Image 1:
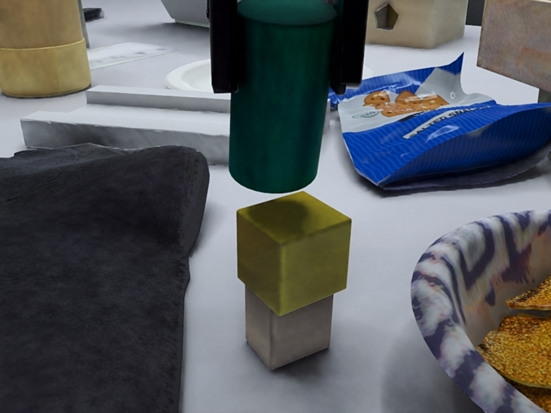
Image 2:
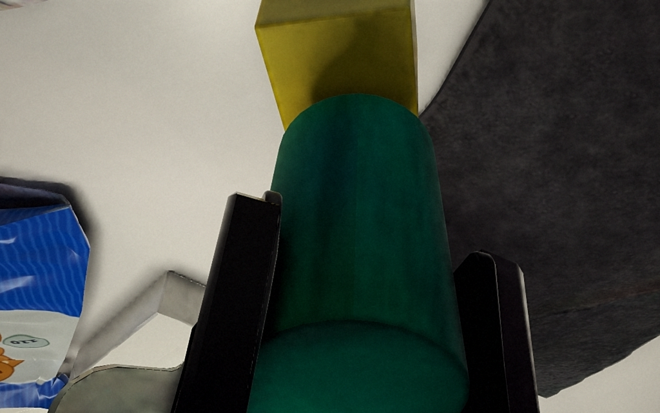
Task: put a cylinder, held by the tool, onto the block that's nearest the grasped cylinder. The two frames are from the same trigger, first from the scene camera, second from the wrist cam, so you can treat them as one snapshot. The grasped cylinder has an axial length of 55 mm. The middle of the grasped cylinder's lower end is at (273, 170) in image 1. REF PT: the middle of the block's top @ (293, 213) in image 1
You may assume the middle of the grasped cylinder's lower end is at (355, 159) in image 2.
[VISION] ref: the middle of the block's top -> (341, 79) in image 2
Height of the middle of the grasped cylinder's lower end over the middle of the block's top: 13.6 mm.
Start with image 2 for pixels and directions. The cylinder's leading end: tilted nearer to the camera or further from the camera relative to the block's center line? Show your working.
Leading end at (355, 159)
50 mm back along its center line: (352, 370)
If it were straight, that would be at (349, 404)
The difference has a component of 27.6 px nearer to the camera
At about 2.92 px/mm, that's 27.6 / 2.92 = 9.5 mm
Its tail end leans asin(9.5 / 50) = 11° that way, so its leading end points further from the camera
Answer: further
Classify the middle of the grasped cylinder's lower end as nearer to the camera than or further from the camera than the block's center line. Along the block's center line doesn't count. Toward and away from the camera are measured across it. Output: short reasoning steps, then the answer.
Image 2: leading end at (355, 159), block at (341, 79)
Image 1: leading end at (273, 170), block at (293, 213)
Let g be the gap along the axis, d the offset away from image 2's camera, and s the offset to the right in image 2
s ≈ 3.6 mm
In image 2 it looks 15.3 mm out along the axis: 0.63 g + 0.78 d - 0.02 s = 15.3
In image 1 it looks 15.1 mm out along the axis: 0.9 g + 0.4 d - 0.19 s = 15.1
Solving: g = 13.7 mm, d = 8.6 mm
Answer: further
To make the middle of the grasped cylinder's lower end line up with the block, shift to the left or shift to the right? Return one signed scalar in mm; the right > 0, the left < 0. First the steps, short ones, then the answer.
Leading end at (355, 159), block at (341, 79)
Gap along the axis ≈ 13.6 mm
Pushed straight on, it lands at (357, 113)
Its miss has a component of 17.3 px to the right
Scale that way ≈ 4.82 px/mm
Offset = 17.3 / 4.82 = 3.6 mm
Answer: -3.6
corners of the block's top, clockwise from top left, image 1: (235, 208), (304, 189), (353, 219), (279, 242)
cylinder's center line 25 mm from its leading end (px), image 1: (277, 103)
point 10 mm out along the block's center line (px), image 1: (293, 187)
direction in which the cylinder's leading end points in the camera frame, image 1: [-0.06, 0.81, 0.58]
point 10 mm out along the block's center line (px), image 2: (339, 112)
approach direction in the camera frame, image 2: [0.05, -0.77, 0.64]
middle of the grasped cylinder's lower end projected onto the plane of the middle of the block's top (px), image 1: (273, 205)
